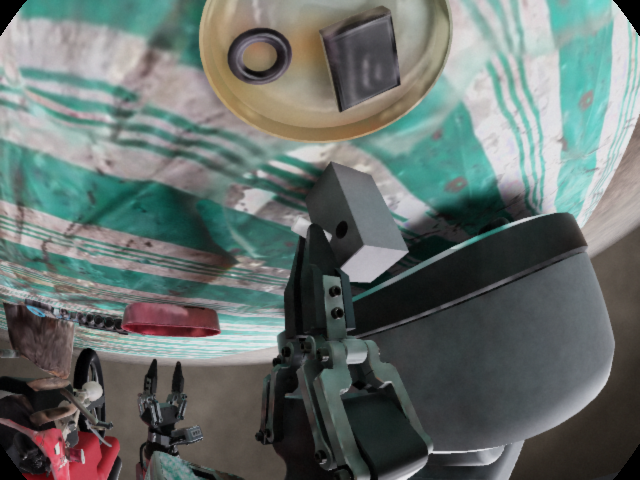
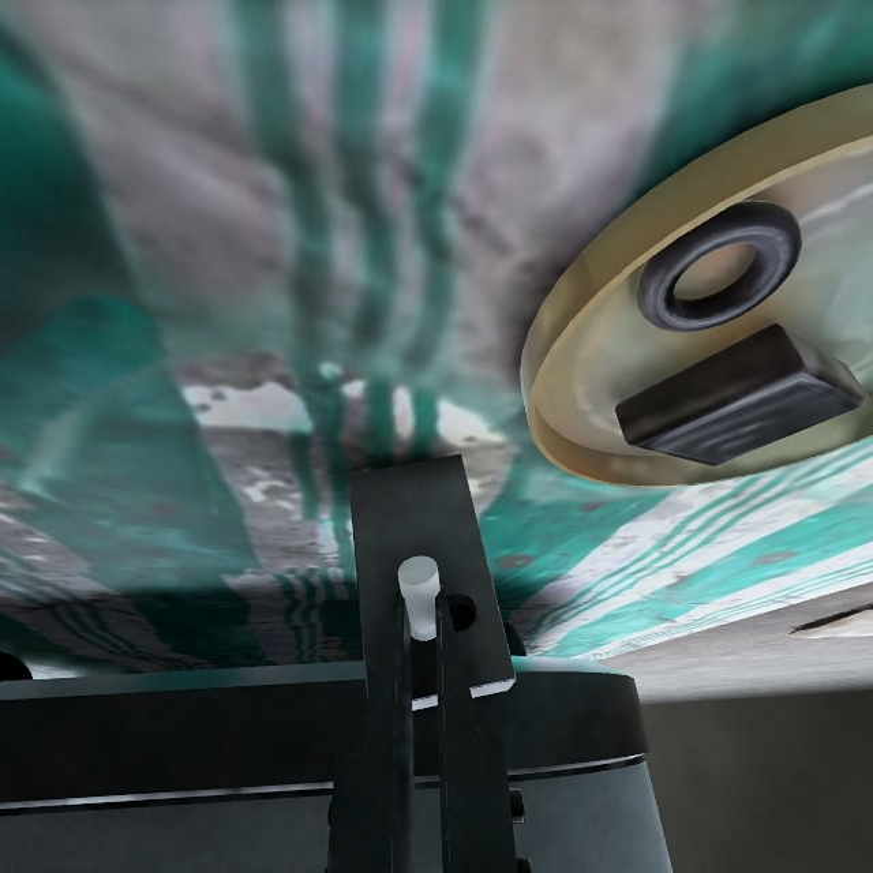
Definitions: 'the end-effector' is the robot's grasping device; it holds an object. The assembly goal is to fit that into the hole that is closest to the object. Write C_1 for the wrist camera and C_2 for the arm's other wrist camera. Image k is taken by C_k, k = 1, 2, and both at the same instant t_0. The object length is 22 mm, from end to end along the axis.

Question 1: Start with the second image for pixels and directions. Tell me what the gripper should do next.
Swing the object's rear end 4 degrees right and 24 degrees down in the image, pivoting on its leading end. Shift the object 7.6 mm right and 4.7 mm up in the image. Then slide it straight in.
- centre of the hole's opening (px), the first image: [341, 229]
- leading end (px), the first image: [327, 241]
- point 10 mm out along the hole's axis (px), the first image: [327, 227]
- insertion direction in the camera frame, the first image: [0.84, 0.12, 0.53]
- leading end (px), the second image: [426, 626]
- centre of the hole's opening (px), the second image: [455, 611]
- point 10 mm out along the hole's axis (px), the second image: [454, 603]
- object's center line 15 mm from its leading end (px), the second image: [417, 589]
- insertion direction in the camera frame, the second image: [0.07, 0.54, 0.84]
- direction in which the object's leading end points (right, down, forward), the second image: [0.14, 0.83, 0.54]
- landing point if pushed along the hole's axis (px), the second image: [428, 630]
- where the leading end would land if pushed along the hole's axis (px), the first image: [335, 242]
